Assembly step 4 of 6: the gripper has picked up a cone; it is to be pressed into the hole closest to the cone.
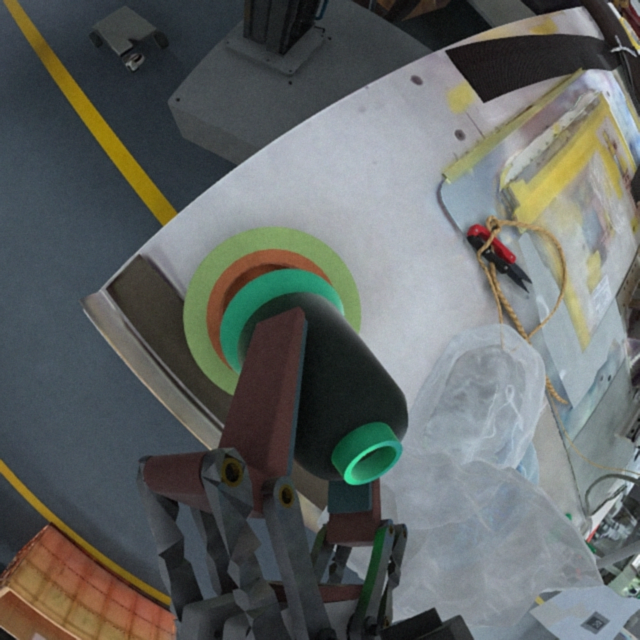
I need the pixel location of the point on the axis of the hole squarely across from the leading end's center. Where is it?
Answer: x=278, y=325
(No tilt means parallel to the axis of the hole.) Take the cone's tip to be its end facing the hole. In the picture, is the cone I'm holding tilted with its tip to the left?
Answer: Yes
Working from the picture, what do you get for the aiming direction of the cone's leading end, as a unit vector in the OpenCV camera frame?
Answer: [-0.38, -0.46, 0.80]
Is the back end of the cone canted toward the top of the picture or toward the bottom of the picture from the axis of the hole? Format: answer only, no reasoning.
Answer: down
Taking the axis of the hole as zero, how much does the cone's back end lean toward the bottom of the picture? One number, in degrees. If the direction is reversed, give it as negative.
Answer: +20.6
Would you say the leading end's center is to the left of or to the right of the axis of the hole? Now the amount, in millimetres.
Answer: 3 mm right
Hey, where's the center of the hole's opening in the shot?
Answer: x=273, y=318
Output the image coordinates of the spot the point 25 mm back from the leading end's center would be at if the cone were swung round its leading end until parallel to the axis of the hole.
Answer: x=289, y=339
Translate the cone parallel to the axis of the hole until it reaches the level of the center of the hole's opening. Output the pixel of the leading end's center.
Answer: x=278, y=322
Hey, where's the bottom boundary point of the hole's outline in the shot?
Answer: x=275, y=372
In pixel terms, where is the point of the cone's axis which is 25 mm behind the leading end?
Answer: x=299, y=356
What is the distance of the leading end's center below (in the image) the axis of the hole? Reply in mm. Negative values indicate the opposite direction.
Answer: +3
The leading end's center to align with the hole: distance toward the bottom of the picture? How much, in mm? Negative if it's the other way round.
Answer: -3
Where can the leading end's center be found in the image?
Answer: x=283, y=330
